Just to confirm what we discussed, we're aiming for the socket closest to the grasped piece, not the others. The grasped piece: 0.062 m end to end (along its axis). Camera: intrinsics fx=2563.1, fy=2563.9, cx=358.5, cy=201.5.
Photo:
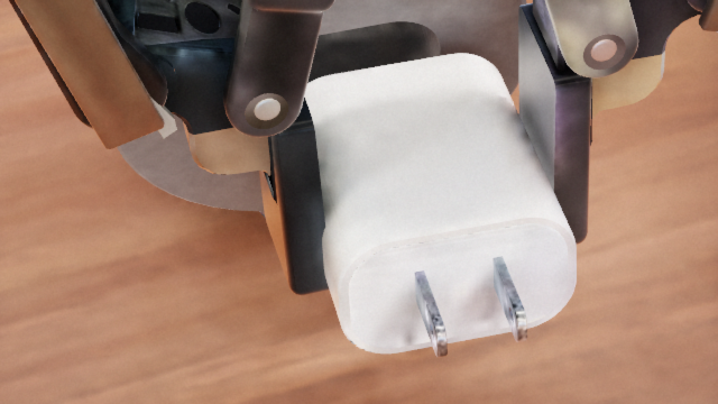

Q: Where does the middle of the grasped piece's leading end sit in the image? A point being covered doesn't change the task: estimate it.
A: (394, 118)
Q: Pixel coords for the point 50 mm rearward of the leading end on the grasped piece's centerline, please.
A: (463, 298)
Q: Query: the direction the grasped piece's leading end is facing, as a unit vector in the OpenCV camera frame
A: [-0.21, -0.59, 0.78]
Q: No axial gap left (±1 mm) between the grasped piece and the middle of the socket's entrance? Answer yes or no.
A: No
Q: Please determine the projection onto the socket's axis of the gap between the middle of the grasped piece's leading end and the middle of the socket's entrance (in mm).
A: 11.6 mm
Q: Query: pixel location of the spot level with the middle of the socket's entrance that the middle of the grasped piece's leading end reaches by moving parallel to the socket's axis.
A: (378, 66)
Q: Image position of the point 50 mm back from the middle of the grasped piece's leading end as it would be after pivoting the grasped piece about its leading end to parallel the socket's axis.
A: (469, 358)
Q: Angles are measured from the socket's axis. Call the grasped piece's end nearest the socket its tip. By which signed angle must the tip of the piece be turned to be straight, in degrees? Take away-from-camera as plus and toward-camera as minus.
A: -17.1°
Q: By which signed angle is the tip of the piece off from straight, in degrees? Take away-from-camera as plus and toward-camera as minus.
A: +17.1°
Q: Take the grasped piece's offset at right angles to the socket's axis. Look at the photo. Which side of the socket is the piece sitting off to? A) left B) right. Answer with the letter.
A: B
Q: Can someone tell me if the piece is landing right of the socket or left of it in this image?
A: It's landing right of it.
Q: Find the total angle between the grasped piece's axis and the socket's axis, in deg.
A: 17.2°
